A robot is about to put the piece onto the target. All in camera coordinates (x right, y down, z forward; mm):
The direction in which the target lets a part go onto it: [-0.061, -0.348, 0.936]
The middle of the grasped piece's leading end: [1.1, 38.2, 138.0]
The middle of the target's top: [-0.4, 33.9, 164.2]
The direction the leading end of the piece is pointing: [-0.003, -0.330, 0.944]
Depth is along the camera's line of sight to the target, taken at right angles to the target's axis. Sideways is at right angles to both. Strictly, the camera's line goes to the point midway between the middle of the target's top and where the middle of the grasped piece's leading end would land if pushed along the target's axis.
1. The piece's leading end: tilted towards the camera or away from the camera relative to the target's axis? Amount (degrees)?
1° away
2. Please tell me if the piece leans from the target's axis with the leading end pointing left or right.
Right
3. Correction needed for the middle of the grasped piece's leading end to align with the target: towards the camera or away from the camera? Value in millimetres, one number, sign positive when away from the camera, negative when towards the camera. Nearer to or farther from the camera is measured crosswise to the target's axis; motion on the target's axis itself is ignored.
5.1
